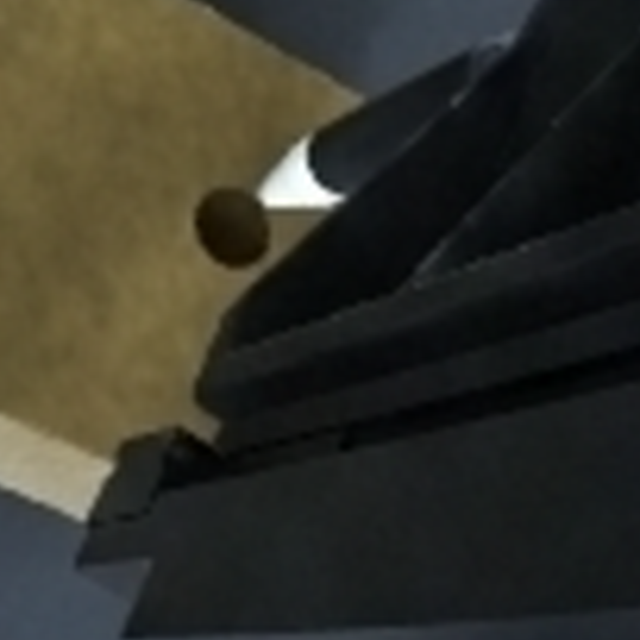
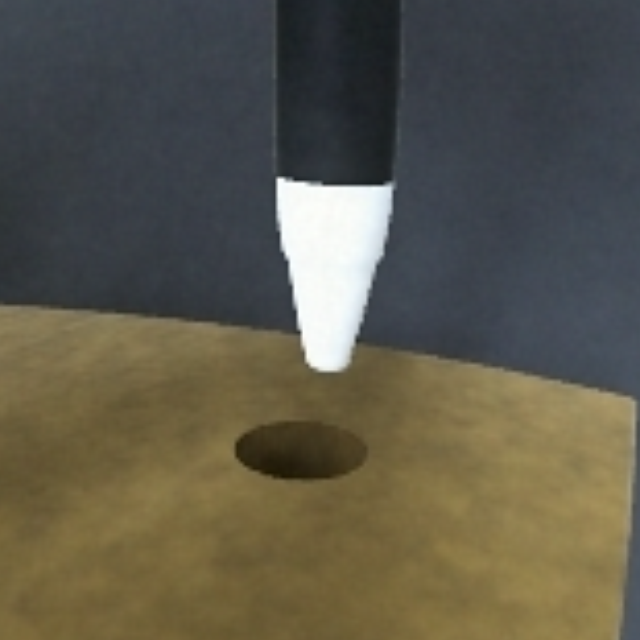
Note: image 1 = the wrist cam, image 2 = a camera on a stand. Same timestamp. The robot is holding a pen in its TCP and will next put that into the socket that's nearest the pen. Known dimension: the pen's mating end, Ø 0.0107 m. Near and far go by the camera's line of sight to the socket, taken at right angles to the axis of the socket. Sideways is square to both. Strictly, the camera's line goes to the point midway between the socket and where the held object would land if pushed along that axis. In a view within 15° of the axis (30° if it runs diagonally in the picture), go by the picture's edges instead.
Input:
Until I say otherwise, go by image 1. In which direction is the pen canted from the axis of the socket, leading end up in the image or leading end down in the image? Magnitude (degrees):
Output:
1 degree up
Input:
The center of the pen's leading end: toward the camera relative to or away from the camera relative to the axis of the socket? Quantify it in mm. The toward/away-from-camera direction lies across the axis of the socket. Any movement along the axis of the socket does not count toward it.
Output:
3.8 mm away
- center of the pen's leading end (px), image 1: (269, 194)
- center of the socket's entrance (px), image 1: (233, 227)
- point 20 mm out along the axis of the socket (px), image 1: (300, 191)
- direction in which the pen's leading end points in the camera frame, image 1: [-0.58, 0.25, 0.77]
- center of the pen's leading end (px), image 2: (327, 365)
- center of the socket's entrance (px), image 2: (301, 448)
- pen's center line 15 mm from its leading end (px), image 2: (333, 212)
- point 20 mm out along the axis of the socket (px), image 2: (303, 245)
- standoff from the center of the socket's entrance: 7.4 mm
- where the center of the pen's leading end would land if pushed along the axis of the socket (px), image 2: (325, 434)
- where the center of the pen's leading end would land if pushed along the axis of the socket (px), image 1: (245, 207)
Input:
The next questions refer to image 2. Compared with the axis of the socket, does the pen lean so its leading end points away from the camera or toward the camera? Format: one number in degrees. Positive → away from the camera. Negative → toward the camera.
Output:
+1
